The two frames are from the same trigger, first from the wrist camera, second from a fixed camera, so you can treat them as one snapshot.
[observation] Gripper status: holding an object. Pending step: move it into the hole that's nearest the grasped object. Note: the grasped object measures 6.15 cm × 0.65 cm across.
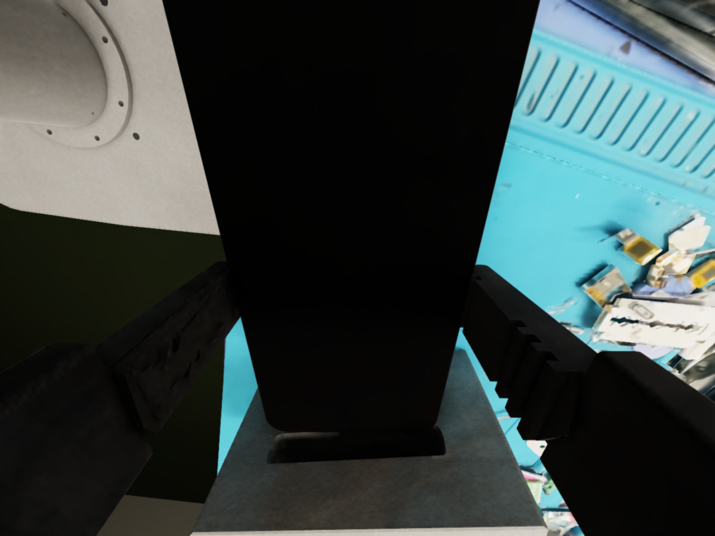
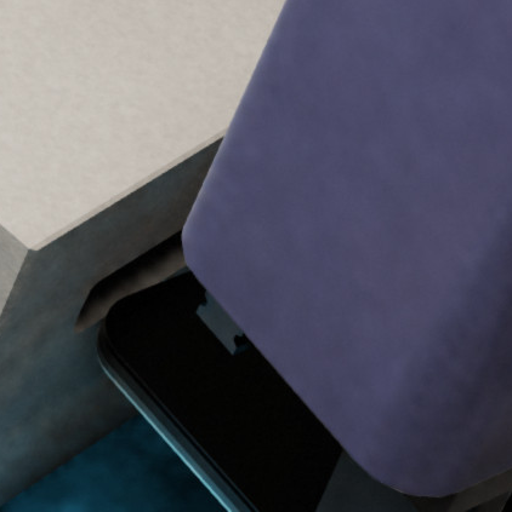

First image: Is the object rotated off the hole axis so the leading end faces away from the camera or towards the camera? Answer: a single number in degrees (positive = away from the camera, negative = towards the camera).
+4
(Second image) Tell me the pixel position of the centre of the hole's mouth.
(229, 218)
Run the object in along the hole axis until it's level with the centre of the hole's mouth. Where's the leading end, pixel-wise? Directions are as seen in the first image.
(353, 433)
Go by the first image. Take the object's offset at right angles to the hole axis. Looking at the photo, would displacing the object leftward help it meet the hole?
Yes
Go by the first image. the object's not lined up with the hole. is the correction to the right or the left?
to the left
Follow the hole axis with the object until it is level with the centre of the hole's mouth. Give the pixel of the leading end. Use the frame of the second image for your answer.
(220, 237)
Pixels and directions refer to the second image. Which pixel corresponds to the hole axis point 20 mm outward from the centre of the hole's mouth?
(337, 309)
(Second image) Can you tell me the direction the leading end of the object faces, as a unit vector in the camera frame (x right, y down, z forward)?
[-0.61, -0.66, 0.43]
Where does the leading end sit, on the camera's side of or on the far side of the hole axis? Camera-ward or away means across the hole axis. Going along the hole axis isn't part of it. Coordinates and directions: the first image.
far side
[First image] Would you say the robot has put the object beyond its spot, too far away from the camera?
Yes
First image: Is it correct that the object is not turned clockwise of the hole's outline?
Yes
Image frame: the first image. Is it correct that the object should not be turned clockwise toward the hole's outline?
No
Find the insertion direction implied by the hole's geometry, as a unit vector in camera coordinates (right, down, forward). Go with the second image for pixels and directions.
[-0.73, -0.61, 0.30]
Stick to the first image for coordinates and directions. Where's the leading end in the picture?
(351, 426)
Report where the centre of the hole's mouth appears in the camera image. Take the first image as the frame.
(353, 443)
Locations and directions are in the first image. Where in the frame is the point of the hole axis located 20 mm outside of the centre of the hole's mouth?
(342, 408)
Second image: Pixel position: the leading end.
(243, 257)
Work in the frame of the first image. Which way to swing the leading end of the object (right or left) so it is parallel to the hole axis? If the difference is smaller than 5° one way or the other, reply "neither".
right
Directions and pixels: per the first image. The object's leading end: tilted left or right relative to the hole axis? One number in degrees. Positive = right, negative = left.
-10
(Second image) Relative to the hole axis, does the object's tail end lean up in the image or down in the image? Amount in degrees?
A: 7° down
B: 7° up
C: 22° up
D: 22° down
A
